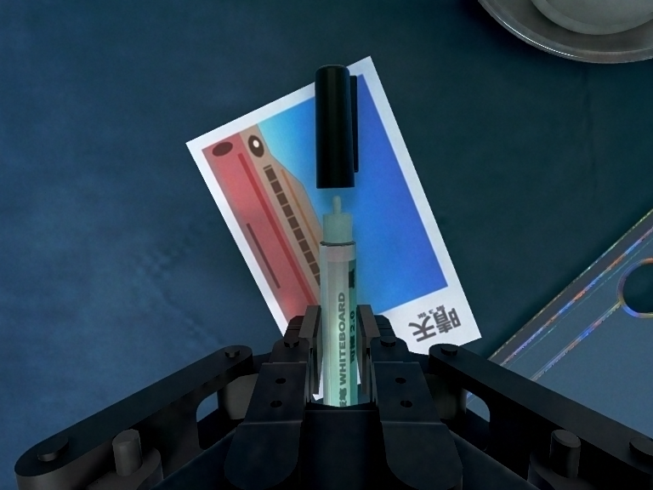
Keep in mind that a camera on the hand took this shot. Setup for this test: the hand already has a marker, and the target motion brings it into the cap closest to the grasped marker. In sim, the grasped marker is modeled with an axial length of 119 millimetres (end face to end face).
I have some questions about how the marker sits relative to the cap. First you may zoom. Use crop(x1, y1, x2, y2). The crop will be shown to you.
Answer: crop(270, 160, 410, 300)
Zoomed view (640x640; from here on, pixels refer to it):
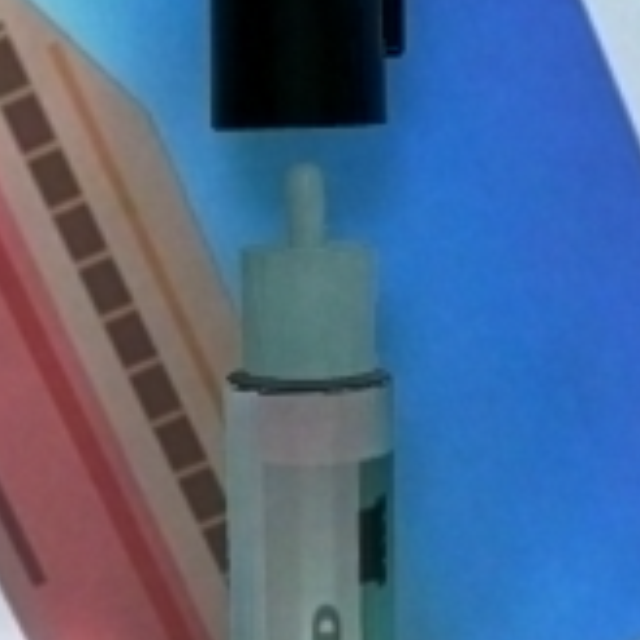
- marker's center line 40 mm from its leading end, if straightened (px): (317, 581)
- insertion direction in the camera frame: [-0.03, -0.98, -0.18]
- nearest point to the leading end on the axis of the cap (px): (300, 161)

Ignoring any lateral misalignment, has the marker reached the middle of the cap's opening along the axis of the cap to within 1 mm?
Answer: no
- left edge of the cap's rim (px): (223, 129)
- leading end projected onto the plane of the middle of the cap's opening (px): (304, 127)
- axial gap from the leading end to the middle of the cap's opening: 0.0031 m
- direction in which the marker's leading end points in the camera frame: [-0.02, -0.98, -0.18]
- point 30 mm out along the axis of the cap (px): (308, 444)
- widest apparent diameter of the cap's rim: 151 px
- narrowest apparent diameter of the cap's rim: 4 px
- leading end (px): (305, 161)
